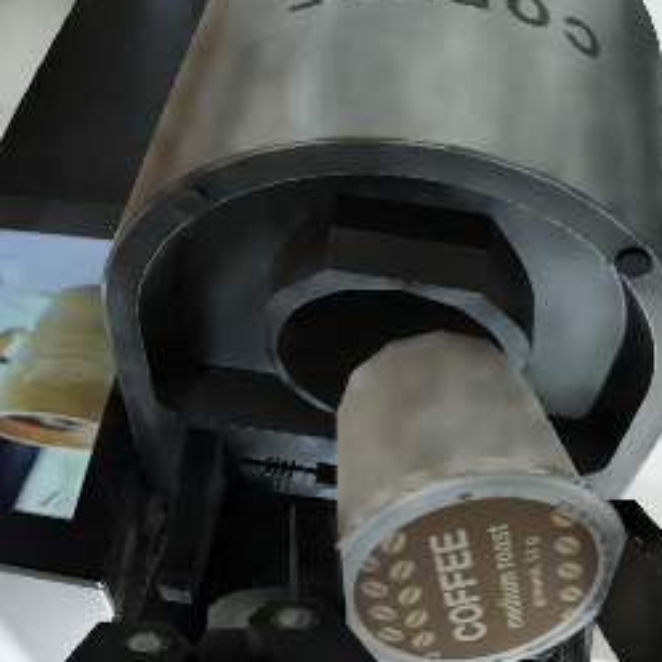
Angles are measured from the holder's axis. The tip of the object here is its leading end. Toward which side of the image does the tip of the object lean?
Left
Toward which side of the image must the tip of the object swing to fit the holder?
Right
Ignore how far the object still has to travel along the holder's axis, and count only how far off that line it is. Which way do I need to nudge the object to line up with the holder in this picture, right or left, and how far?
Left, 8.9 mm
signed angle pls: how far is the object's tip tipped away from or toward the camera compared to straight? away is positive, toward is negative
+16°
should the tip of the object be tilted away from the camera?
no
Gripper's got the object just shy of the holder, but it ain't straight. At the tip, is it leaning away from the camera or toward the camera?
Away
